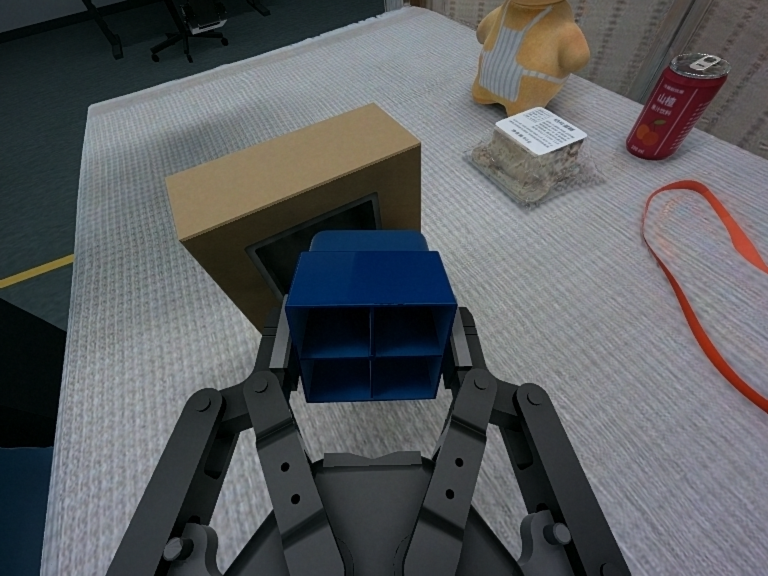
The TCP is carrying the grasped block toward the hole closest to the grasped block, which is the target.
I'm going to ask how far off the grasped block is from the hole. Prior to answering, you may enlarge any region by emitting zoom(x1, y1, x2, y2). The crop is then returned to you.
zoom(140, 60, 500, 420)
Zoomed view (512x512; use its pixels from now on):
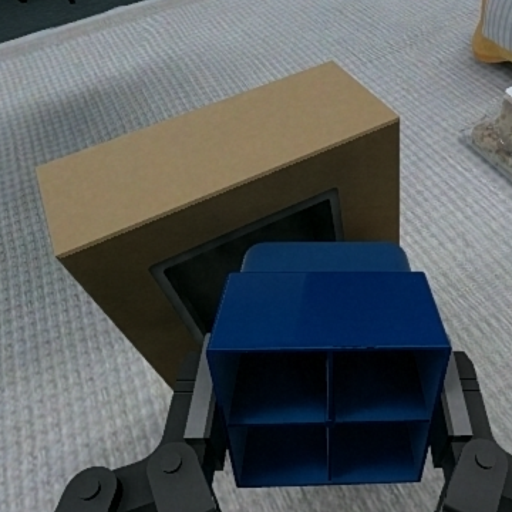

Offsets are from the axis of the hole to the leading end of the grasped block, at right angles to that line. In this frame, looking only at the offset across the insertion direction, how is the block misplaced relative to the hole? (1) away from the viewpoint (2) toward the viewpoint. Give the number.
1

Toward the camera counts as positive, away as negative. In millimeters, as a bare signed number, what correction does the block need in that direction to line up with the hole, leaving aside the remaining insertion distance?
5.3

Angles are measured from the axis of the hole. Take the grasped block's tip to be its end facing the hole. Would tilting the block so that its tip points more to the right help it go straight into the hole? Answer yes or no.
no

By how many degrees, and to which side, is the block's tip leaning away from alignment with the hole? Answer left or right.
20 degrees, right

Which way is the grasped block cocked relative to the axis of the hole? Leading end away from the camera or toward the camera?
Away

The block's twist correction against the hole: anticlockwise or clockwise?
The twist correction is anticlockwise.

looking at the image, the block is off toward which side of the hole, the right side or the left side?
the right side

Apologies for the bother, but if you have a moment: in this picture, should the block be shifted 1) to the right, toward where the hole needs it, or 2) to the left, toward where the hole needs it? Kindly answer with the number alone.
2

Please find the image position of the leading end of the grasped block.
[326, 308]

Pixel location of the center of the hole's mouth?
[270, 290]

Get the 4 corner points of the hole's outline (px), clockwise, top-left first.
[161, 270], [329, 197], [345, 304], [221, 365]

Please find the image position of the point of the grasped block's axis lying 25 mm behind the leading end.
[327, 351]

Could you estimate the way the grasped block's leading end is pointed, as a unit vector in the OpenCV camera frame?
[-0.05, -0.63, 0.78]

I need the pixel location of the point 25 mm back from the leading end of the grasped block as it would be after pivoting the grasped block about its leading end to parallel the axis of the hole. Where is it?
[357, 354]

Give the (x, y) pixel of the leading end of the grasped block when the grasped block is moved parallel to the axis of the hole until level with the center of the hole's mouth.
[305, 277]
